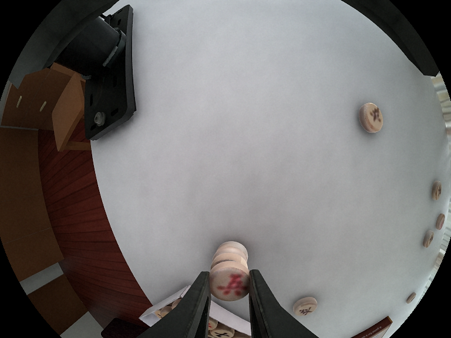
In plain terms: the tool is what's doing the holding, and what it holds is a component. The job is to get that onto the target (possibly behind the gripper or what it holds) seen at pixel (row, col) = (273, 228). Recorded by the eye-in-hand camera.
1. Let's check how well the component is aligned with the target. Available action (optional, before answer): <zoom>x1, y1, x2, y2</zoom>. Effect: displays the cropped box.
<zoom>170, 220, 270, 320</zoom>
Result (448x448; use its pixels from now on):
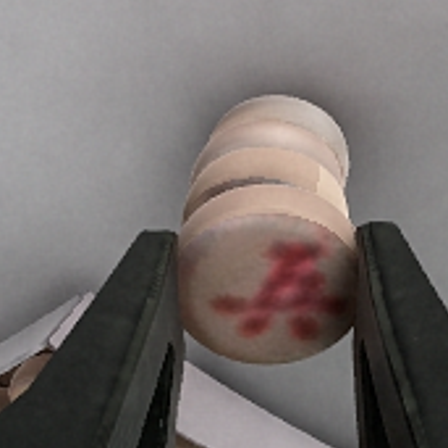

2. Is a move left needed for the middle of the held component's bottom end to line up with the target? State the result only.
yes

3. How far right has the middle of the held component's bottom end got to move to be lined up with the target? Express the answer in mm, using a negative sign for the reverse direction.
-1.5

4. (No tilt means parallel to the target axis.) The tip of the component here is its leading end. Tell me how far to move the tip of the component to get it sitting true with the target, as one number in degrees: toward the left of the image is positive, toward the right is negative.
-4°

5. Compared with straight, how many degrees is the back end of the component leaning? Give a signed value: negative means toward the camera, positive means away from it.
-12°

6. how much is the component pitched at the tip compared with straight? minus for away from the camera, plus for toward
-12°

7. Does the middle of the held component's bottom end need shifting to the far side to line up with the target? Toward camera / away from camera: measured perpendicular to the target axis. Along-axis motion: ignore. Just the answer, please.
yes
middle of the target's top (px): (261, 241)
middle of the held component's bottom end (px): (268, 259)
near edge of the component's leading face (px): (282, 180)
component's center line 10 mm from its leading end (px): (267, 296)
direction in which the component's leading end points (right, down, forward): [0.04, 0.14, 0.99]
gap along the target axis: 10.6 mm
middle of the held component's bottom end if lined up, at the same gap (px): (252, 285)
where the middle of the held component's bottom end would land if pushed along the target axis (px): (276, 216)
